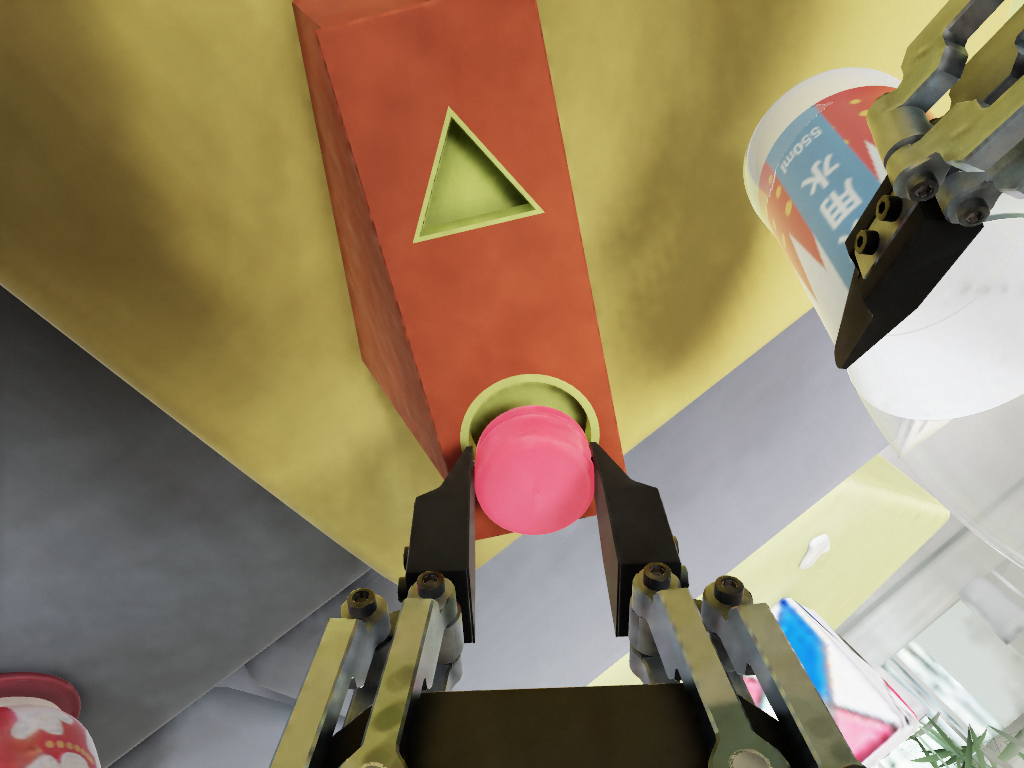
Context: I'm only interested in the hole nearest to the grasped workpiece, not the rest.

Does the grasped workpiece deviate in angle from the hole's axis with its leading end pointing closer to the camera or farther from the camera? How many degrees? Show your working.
Leading end at x=532, y=453
10 mm back along its center line: x=534, y=473
If it were straight, that would be at x=534, y=471
The difference has a component of 2.2 px farther from the camera
At about 3.22 px/mm, that's 2.2 / 3.22 = 0.7 mm
Its rear end leans asin(0.7 / 10) = 4° that way, so its leading end points closer to the camera
Answer: closer, 4°
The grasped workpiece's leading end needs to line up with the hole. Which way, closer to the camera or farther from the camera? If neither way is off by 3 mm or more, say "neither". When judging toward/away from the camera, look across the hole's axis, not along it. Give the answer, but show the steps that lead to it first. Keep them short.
Leading end at x=532, y=453, hole at x=530, y=438
Gap along the axis ≈ 5.3 mm
Pushed straight in, it lands at x=531, y=444
Its miss has a component of 6.8 px farther from the camera
Scale that way ≈ 3.08 px/mm
Offset = 6.8 / 3.08 = 2.2 mm
Answer: neither
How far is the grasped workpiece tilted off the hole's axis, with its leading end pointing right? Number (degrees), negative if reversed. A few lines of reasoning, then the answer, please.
Leading end at x=532, y=453
10 mm back along its center line: x=534, y=473
If it were straight, that would be at x=534, y=471
The difference has a component of 0.5 px left
At about 3.7 px/mm, that's 0.5 / 3.7 = 0.1 mm
Its rear end leans asin(0.1 / 10) = 1° that way, so its leading end points right
Answer: 1
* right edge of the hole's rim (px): x=591, y=431
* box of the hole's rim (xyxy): [468, 381, 591, 491]
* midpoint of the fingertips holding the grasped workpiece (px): x=532, y=452
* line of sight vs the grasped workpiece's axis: 33°
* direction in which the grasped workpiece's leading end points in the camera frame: [-0.03, -0.46, 0.89]
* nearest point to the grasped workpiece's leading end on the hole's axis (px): x=531, y=447
